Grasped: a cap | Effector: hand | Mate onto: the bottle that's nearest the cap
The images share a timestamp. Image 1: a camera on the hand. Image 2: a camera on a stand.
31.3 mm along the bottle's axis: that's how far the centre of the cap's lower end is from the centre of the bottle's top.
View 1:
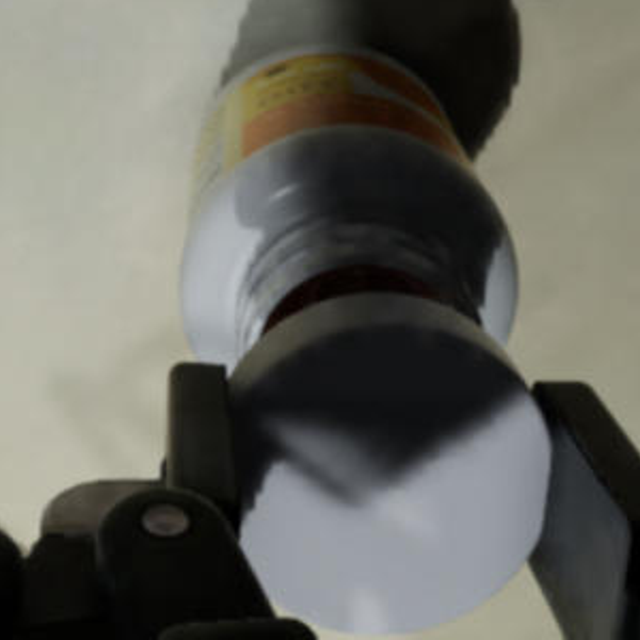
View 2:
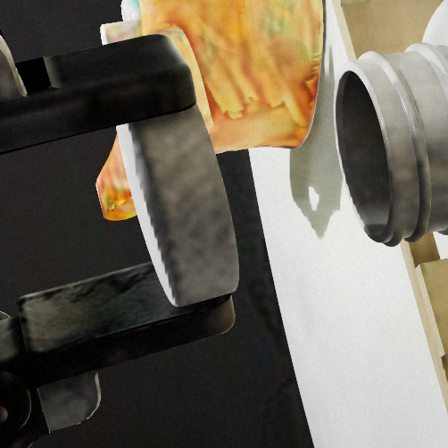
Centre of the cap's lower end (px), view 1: (371, 445)
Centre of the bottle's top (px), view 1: (362, 364)
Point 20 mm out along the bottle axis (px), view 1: (375, 429)
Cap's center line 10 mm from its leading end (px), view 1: (384, 482)
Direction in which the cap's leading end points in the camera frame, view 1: [-0.02, -0.25, 0.97]
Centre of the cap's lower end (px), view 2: (203, 183)
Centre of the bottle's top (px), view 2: (360, 153)
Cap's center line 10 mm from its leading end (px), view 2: (149, 197)
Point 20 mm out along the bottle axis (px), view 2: (259, 172)
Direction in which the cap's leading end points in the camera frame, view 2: [0.93, -0.27, 0.26]
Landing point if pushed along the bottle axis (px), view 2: (366, 152)
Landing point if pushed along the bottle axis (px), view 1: (351, 340)
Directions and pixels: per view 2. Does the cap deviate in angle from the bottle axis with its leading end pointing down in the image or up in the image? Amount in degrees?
4° up
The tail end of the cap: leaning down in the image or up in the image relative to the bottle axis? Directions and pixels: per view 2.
Down
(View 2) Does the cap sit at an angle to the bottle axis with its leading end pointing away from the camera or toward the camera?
Away
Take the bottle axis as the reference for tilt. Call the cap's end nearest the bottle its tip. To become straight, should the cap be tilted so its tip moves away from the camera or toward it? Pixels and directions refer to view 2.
It should be tilted so its tip moves toward the camera.
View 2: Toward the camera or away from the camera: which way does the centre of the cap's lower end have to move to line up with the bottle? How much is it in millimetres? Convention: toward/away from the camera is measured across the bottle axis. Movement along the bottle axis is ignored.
4.2 mm away
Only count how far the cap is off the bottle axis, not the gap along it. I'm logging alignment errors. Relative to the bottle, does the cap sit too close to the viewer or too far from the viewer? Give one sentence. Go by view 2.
It sits too close to the viewer.
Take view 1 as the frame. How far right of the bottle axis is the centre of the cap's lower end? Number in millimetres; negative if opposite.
-0.8
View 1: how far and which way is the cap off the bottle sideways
0.8 mm left
